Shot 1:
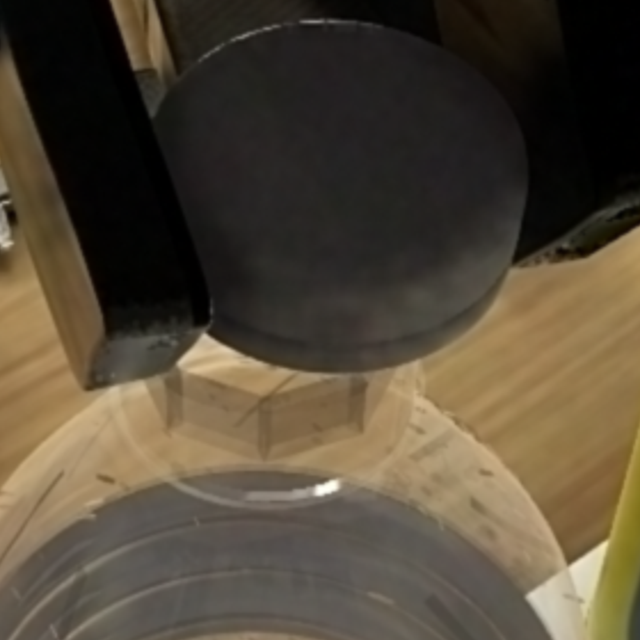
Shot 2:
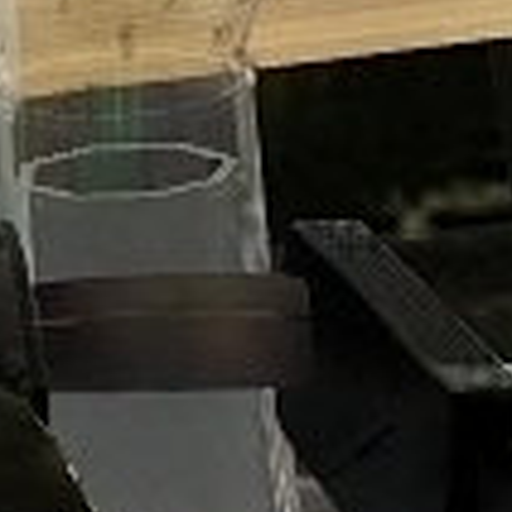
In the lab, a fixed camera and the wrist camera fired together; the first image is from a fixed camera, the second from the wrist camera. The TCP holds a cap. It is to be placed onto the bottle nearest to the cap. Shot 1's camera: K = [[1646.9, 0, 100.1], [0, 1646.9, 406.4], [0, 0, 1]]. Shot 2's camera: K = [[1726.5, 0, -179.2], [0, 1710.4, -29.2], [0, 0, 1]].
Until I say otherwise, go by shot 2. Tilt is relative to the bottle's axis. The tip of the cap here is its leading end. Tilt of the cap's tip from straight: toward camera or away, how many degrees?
Toward, 6°

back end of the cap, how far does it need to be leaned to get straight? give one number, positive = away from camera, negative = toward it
-6°

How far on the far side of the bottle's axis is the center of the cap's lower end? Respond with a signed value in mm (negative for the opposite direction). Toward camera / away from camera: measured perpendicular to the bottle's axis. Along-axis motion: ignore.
3.9

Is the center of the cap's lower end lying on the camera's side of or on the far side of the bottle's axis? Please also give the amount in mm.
3.9 mm to the far side

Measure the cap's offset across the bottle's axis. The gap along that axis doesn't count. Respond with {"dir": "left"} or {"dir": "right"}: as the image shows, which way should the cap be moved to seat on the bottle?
{"dir": "left"}

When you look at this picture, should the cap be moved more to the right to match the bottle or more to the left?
left

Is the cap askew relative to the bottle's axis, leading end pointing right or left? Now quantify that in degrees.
1 degree right
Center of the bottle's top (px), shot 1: (266, 308)
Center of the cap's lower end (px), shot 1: (325, 232)
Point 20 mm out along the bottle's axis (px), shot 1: (271, 102)
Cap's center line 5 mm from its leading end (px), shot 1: (331, 184)
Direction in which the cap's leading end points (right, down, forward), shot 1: [0.03, 0.58, 0.81]
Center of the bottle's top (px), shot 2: (124, 172)
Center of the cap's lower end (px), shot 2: (160, 284)
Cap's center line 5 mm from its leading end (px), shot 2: (164, 339)
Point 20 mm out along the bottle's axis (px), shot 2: (142, 389)
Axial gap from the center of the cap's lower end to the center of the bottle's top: 10.0 mm
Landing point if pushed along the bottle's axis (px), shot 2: (151, 181)
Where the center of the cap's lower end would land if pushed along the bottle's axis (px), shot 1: (320, 328)

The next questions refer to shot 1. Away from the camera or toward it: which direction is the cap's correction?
Away from the camera.

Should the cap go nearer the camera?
No
